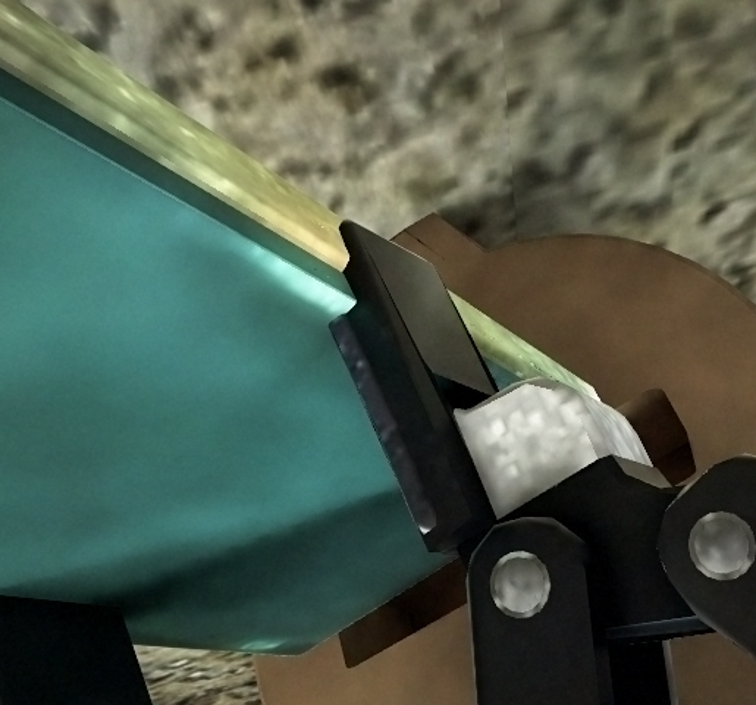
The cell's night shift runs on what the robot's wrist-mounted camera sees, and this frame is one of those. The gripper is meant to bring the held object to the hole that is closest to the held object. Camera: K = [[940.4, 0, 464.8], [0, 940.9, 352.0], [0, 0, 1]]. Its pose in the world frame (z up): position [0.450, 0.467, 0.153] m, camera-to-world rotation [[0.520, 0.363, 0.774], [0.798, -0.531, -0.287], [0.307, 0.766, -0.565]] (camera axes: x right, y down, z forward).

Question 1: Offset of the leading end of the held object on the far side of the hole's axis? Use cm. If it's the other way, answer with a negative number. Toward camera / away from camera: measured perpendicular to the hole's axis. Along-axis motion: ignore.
0.3
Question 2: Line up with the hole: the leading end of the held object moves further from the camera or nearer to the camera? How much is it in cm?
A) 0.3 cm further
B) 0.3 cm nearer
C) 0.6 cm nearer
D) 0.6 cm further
B
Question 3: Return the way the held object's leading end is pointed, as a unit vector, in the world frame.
[1.00, 0.03, -0.05]
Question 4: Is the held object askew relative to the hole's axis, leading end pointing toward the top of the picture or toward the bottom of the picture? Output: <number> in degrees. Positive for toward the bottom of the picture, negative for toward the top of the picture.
-3.4
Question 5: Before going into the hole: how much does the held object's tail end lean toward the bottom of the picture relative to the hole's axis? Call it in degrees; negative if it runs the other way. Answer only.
3.4
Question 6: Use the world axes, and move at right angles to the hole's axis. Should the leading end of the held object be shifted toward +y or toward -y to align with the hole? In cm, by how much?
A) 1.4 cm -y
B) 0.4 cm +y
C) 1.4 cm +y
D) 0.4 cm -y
B
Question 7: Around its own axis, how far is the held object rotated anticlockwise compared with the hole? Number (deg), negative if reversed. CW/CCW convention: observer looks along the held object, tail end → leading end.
1.3
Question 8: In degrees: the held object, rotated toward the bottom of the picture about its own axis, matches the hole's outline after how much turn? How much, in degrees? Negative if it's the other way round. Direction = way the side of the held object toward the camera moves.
1.3
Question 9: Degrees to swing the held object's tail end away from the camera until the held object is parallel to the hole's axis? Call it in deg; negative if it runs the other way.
1.1
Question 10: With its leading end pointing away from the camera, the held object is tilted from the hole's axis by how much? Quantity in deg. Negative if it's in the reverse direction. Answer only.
1.1
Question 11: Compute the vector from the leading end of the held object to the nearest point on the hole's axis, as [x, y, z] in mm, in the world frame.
[0.0, 4.4, -0.5]
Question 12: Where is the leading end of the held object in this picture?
[442, 529]
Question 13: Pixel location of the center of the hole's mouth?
[498, 531]
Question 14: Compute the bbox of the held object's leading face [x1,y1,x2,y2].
[284, 388, 628, 658]
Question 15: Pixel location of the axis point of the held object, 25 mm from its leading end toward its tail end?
[356, 505]
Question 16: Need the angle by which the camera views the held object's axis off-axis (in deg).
34.5
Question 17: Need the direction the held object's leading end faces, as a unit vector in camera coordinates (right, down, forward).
[0.53, 0.30, 0.79]
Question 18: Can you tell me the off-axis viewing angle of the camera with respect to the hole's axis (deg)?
32.3
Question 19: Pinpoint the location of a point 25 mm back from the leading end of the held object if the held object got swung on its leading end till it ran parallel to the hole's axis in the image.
[357, 495]
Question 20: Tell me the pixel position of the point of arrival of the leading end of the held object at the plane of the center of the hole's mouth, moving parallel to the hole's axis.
[480, 544]
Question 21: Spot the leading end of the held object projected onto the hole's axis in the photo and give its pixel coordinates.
[460, 515]
